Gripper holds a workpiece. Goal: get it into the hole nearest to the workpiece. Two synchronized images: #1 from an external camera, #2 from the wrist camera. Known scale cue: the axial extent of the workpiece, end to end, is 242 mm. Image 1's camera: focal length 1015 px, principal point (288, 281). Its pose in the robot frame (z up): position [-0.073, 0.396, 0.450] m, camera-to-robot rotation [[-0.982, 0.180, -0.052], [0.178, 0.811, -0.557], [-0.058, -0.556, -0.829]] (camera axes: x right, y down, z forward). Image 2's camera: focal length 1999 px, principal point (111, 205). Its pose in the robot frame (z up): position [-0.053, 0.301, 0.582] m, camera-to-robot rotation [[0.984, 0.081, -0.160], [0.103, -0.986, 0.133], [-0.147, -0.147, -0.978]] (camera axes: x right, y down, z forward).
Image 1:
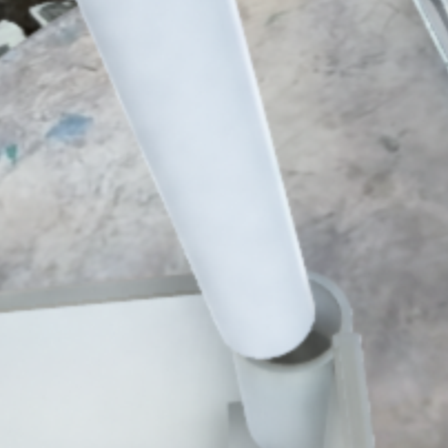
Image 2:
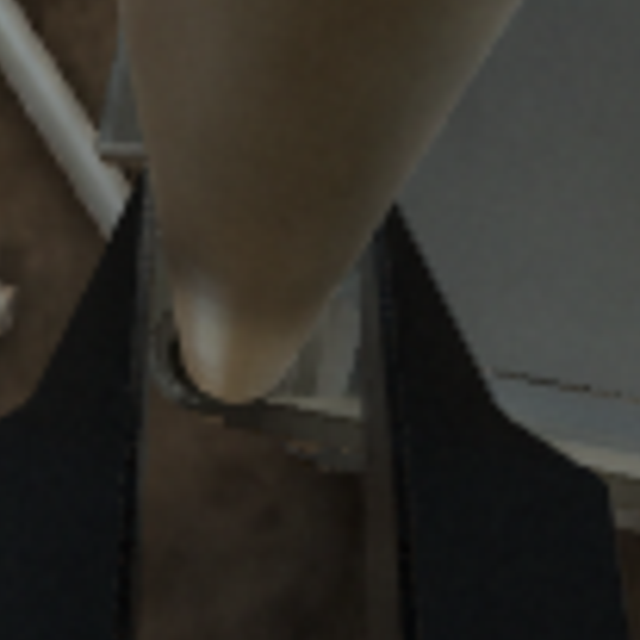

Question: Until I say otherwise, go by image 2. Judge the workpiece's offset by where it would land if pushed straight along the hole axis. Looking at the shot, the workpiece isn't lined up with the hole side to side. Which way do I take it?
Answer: Left

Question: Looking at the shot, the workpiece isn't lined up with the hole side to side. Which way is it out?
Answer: Right

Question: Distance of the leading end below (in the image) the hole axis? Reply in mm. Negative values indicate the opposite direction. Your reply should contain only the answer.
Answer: 0.4

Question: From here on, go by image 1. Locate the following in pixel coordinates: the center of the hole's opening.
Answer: (289, 319)

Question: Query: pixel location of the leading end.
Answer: (266, 315)

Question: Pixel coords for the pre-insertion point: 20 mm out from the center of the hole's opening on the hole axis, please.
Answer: (280, 237)

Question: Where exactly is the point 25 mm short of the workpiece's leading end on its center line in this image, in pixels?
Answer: (231, 214)

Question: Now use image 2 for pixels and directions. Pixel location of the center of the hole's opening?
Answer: (212, 344)

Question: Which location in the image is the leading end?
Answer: (236, 346)

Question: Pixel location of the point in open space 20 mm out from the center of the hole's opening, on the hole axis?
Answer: (196, 331)

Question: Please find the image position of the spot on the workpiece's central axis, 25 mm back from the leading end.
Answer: (239, 330)

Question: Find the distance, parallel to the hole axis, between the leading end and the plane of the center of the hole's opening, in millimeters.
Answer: 2.0 mm

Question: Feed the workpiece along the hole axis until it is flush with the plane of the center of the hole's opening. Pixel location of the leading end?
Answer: (238, 347)

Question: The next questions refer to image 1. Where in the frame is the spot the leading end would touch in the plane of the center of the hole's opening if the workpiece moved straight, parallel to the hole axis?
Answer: (267, 322)

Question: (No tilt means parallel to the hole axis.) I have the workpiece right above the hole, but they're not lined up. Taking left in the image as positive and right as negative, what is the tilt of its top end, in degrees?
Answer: 5.7°

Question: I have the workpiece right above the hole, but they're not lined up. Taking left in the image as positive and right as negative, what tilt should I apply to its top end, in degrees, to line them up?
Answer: -5.7°
